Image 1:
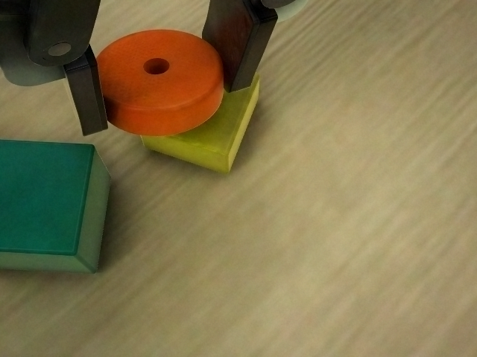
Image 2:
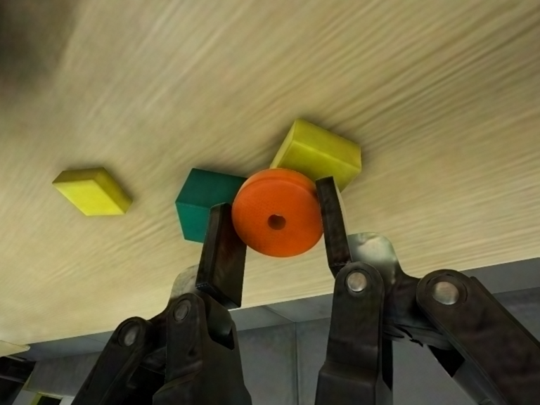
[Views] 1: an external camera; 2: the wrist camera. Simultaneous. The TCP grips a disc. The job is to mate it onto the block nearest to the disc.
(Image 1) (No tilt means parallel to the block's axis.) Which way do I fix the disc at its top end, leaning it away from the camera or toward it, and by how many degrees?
Toward the camera, 18.7°
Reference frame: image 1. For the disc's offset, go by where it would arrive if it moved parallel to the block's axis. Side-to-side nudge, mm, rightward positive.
11 mm
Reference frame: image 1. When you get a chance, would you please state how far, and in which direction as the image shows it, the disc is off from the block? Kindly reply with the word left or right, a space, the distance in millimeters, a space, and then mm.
left 11 mm
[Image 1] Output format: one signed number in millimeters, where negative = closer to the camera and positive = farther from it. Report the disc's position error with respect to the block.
-4
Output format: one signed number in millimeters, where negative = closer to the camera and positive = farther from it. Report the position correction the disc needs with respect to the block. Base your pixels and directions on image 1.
4
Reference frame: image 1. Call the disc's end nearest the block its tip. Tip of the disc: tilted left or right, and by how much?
Left by 3.9°
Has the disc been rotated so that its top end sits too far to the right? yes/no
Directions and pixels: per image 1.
yes
